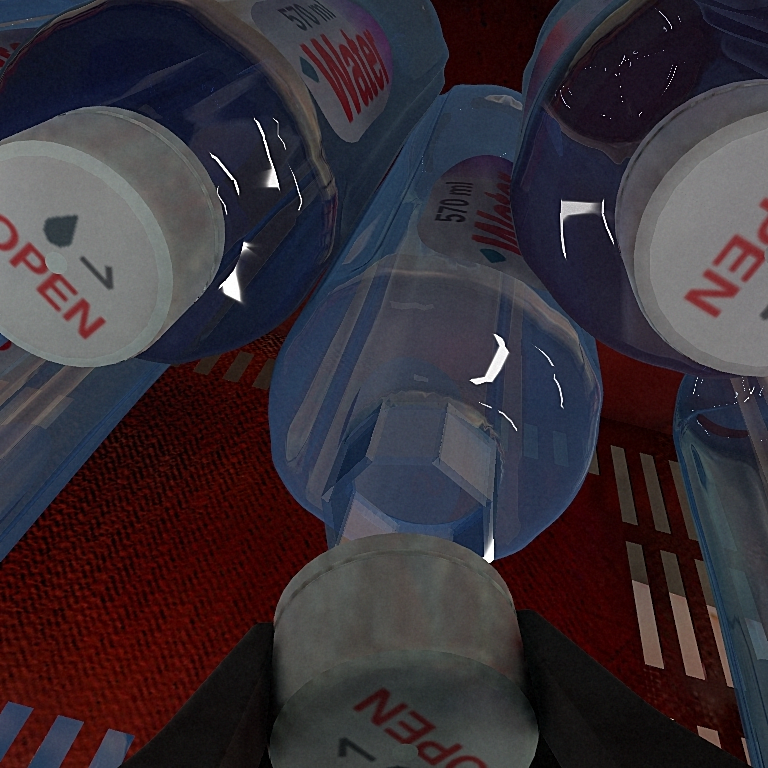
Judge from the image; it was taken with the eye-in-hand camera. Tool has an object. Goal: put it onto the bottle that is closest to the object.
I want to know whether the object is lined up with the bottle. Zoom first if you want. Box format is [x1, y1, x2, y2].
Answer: [130, 348, 550, 768]
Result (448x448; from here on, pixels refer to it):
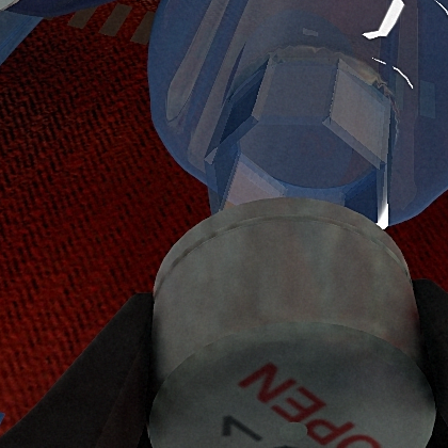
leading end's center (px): (282, 296)
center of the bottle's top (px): (296, 192)
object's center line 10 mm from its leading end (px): (287, 359)
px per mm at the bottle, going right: 7.3
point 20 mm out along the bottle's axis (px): (274, 296)
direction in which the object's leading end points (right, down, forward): [-0.05, -0.48, 0.88]
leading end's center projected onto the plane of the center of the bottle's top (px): (297, 220)
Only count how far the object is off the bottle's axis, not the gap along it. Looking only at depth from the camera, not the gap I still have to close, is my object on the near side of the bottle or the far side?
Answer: It's on the far side.
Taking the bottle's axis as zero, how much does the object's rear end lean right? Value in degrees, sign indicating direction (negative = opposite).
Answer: 11.5
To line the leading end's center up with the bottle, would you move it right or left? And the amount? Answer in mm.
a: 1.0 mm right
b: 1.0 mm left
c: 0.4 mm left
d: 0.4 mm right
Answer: b
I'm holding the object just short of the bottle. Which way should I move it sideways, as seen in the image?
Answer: Left.
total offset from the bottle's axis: 4.8 mm
